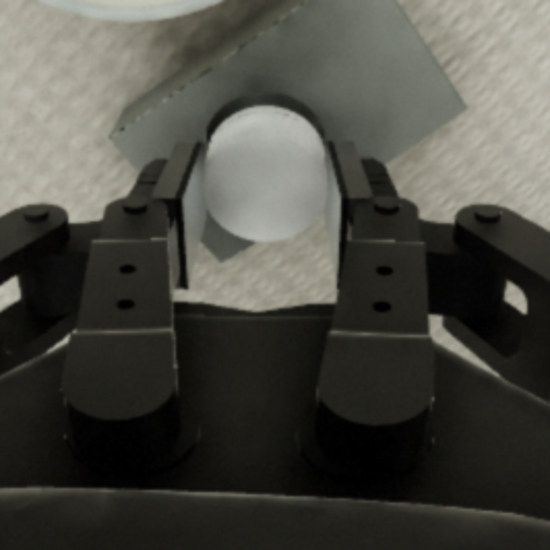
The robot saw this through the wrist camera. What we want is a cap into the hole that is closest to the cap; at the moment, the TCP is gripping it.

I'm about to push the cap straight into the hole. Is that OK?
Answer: Yes. It's lined up and straight, so slide it straight in.

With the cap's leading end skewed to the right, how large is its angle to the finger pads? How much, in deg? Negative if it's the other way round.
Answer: 0

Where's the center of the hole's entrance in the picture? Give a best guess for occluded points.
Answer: (265, 149)

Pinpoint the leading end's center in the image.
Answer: (266, 160)

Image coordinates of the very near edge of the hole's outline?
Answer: (264, 91)

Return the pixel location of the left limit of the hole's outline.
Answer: (203, 148)

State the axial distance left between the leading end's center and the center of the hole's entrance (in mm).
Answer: 7.0

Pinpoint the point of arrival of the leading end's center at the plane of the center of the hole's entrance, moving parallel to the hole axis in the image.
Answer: (265, 148)

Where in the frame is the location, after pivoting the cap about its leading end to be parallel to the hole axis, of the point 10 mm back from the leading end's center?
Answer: (266, 177)

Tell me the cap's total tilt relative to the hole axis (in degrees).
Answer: 2
